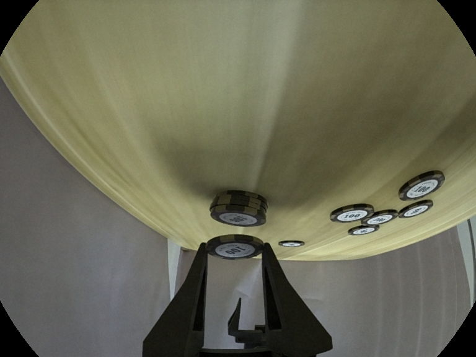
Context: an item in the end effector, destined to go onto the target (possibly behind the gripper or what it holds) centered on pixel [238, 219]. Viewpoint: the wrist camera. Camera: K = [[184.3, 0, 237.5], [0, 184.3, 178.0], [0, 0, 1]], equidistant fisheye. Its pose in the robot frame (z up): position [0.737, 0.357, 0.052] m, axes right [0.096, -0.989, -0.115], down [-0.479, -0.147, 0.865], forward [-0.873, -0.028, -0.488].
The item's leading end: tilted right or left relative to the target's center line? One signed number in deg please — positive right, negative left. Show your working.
Leading end at (234, 246)
10 mm back along its center line: (235, 260)
If it were straight, that would be at (233, 260)
The difference has a component of 1.9 px right
At about 1.49 px/mm, that's 1.9 / 1.49 = 1.3 mm
Its tail end leans asin(1.3 / 10) = 7° that way, so its leading end points left
Answer: -7
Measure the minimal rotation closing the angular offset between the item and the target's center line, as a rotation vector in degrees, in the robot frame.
[-6, -15, 0]
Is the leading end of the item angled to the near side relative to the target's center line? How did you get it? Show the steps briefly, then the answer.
If it were straight, the item would be seen about 82° from end-on
It's seen about 68° from end-on
Its tail end leans 82 - 68 = 14° to the near side, so its leading end points to the far side
Answer: no
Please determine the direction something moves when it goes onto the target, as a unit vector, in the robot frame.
[0.00, 0.00, -1.00]
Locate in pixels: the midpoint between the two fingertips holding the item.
(235, 246)
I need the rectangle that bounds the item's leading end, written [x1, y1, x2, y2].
[205, 233, 264, 256]
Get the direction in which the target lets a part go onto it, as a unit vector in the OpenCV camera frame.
[0.12, -0.87, 0.49]
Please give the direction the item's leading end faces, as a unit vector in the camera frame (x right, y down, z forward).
[-0.02, -0.72, 0.69]
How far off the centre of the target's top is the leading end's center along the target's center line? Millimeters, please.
19.4 mm
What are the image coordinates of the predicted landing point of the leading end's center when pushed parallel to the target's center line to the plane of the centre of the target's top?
(238, 220)
